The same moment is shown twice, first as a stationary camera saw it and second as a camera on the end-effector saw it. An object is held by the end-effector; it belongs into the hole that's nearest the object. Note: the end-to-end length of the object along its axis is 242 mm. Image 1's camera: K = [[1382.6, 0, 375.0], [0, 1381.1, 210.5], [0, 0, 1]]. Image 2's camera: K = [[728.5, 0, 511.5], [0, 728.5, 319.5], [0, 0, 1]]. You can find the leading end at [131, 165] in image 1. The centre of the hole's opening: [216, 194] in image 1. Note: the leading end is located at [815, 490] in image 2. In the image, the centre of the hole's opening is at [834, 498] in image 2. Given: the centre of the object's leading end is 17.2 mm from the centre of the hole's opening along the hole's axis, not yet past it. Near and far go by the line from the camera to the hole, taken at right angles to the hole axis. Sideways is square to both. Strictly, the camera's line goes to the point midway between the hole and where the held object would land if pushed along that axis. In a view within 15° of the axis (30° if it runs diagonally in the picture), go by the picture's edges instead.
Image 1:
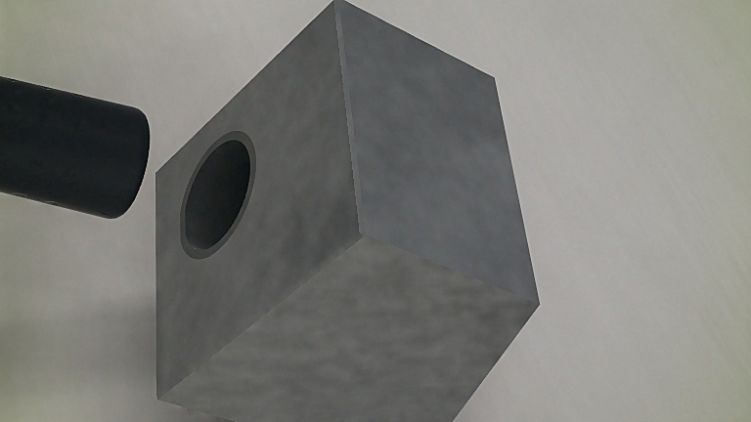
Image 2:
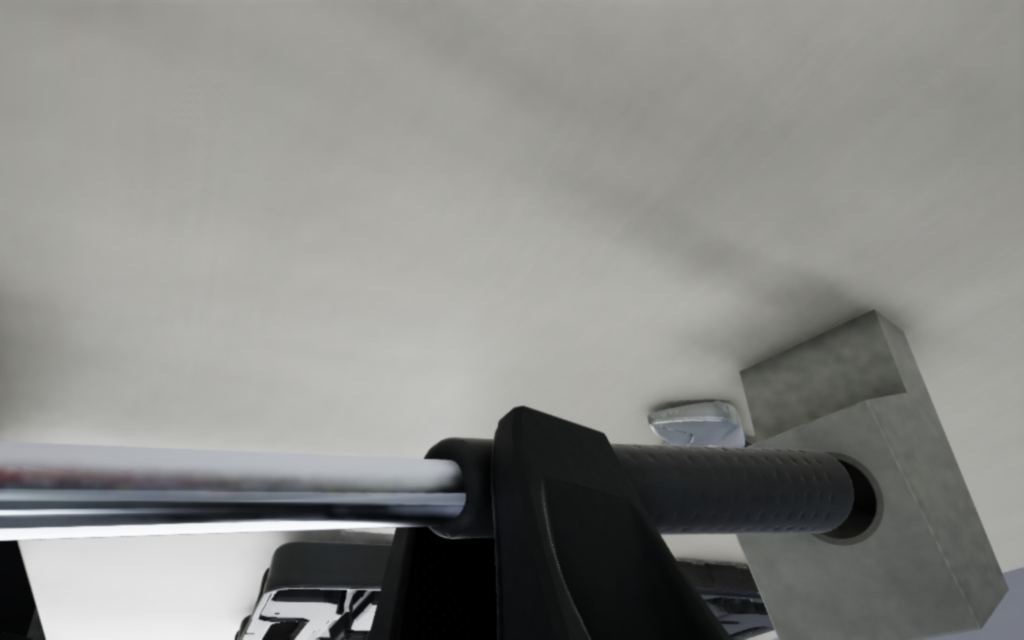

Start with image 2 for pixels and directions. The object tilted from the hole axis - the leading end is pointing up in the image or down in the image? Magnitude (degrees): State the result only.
Down, 10°
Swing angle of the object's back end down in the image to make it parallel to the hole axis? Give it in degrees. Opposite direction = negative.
10
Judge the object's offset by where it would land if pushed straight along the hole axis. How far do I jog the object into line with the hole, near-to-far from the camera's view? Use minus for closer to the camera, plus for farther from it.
+3.2 mm
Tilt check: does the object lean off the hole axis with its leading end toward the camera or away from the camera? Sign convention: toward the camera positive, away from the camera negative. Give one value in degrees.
0
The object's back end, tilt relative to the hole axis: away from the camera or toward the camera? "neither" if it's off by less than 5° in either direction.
neither
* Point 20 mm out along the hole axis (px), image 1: [129, 160]
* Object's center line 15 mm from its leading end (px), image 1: [57, 147]
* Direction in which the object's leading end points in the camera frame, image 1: [0.86, 0.21, 0.46]
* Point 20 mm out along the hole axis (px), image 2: [808, 509]
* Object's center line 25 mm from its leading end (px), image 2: [770, 490]
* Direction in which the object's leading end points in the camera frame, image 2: [0.73, 0.16, 0.66]
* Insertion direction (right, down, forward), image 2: [0.68, 0.02, 0.74]
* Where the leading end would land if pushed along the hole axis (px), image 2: [836, 482]
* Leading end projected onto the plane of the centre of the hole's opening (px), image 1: [204, 194]
